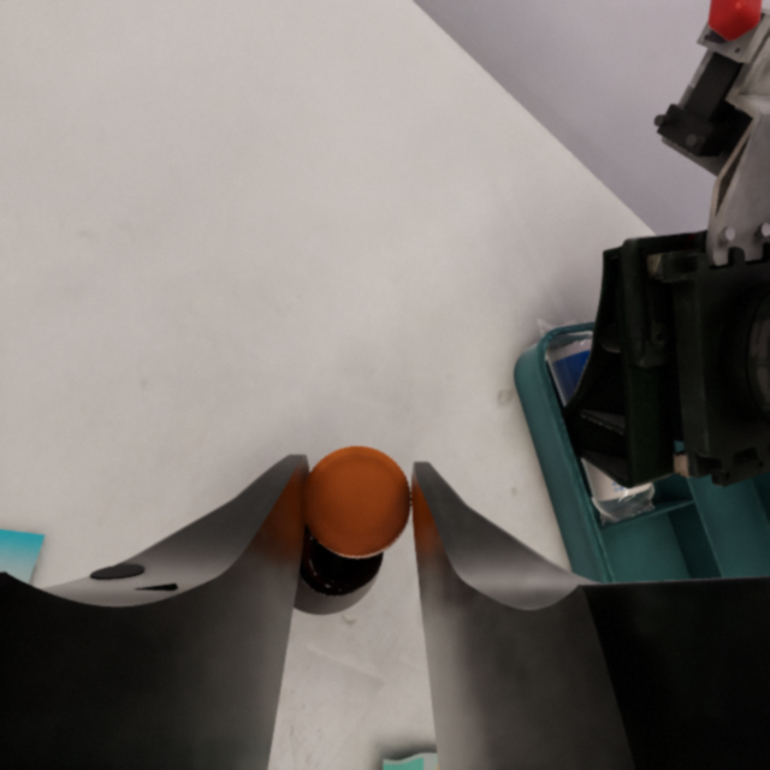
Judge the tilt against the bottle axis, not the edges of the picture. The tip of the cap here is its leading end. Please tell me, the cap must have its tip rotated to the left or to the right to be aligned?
To the left.
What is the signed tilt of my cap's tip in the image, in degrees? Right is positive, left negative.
17°
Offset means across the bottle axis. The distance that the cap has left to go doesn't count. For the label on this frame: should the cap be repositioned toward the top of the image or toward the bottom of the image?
Bottom
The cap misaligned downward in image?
No
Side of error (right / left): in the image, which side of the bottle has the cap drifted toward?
Left
